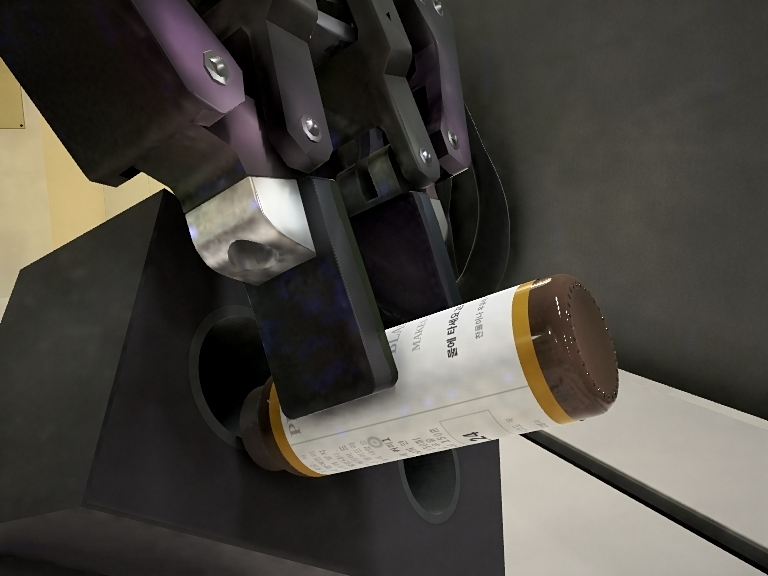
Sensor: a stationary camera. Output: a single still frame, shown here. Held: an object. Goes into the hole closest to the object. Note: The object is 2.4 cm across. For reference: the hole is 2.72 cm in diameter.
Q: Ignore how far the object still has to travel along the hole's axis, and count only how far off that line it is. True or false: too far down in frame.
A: True
